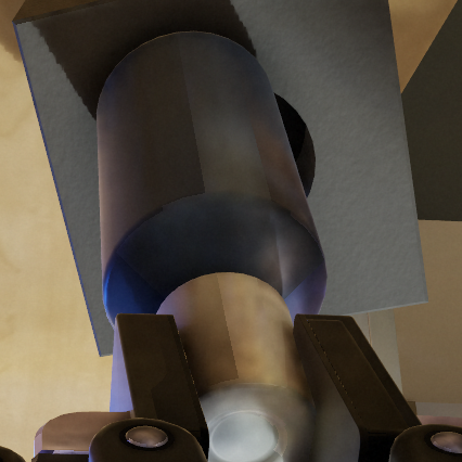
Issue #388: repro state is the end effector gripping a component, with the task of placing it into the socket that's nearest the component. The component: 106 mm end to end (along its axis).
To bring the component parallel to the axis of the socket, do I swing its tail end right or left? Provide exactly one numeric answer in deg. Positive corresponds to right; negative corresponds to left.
-6

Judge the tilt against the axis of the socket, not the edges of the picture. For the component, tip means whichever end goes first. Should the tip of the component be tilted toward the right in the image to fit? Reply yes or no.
yes

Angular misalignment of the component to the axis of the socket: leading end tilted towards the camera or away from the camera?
Towards

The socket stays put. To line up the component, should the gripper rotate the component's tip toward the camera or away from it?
Rotate the tip 9° away from the camera.

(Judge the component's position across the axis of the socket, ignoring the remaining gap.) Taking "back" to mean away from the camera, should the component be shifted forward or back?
back

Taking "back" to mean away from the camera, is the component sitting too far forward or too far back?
too far forward
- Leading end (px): (183, 108)
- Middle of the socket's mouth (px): (220, 168)
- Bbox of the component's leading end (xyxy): [98, 29, 269, 182]
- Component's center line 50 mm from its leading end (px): (210, 232)
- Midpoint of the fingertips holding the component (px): (227, 377)
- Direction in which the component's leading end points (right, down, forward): [0.03, -0.56, 0.83]
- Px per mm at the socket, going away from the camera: 4.5
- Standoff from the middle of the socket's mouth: 3.8 mm
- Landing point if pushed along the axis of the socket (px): (183, 103)
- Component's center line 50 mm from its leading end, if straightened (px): (179, 193)
